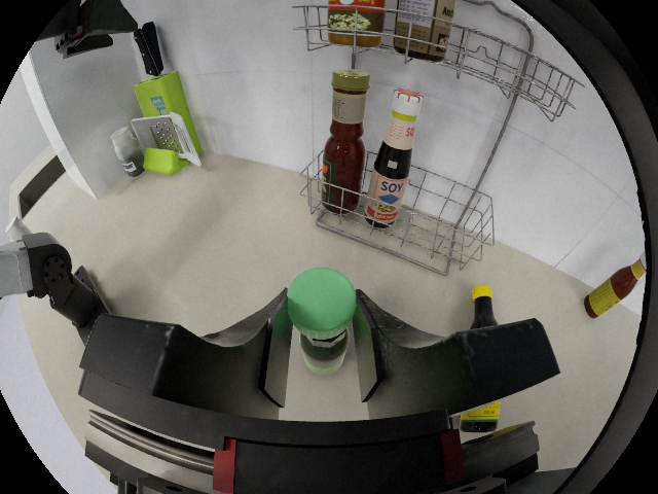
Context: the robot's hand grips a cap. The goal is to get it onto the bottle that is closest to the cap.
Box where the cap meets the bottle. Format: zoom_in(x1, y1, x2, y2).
zoom_in(260, 260, 370, 370)
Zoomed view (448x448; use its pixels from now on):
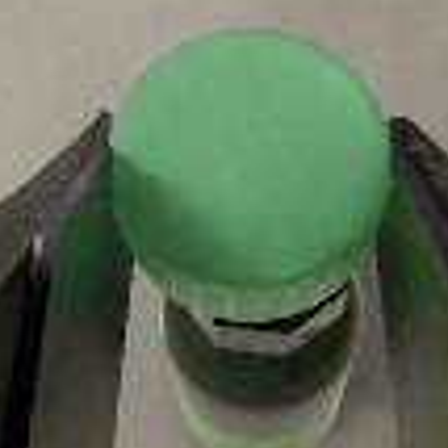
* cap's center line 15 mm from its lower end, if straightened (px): [248, 152]
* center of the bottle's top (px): [263, 245]
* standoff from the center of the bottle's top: 25 mm
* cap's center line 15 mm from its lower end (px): [249, 155]
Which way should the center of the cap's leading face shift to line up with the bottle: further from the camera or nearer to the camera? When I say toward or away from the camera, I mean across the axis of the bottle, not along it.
further
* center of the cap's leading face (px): [248, 197]
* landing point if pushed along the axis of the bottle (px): [249, 256]
